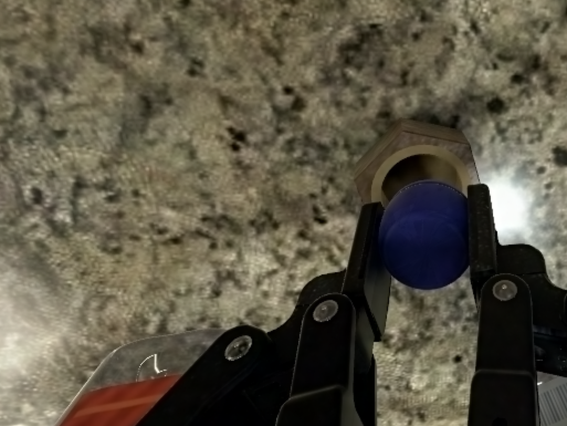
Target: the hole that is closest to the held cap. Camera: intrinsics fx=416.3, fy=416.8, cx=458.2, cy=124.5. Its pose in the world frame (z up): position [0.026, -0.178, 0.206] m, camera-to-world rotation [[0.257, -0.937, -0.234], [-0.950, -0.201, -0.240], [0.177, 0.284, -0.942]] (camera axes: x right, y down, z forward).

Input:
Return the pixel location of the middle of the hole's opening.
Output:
(422, 192)
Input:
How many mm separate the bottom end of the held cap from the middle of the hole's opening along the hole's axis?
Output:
24.0 mm
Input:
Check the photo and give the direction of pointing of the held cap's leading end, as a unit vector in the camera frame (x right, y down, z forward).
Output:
[0.00, -0.26, 0.97]
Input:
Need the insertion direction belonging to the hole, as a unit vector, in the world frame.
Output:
[0.00, 0.00, -1.00]
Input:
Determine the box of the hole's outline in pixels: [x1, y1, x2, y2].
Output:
[380, 153, 462, 228]
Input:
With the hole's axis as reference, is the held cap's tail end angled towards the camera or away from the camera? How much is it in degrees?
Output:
4 degrees towards
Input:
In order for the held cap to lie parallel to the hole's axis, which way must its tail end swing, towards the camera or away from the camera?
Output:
away
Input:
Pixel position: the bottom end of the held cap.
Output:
(430, 218)
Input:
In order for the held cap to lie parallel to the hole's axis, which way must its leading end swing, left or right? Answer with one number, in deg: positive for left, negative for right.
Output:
10
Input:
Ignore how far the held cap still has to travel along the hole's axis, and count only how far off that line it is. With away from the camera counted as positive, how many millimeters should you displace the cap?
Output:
1.4 mm
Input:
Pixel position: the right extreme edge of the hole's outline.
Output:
(462, 182)
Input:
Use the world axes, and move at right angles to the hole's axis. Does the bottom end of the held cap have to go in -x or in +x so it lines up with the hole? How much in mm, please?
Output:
1.7 mm -x
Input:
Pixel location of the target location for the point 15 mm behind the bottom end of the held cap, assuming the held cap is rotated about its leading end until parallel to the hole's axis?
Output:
(436, 242)
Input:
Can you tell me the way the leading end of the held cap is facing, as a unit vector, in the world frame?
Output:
[0.02, -0.18, -0.98]
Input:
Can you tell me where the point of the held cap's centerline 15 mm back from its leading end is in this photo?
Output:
(427, 241)
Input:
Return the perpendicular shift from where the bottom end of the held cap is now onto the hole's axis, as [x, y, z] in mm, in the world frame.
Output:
[-1.7, 0.3, 0.0]
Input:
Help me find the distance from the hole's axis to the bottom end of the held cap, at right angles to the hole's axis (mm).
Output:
1.7
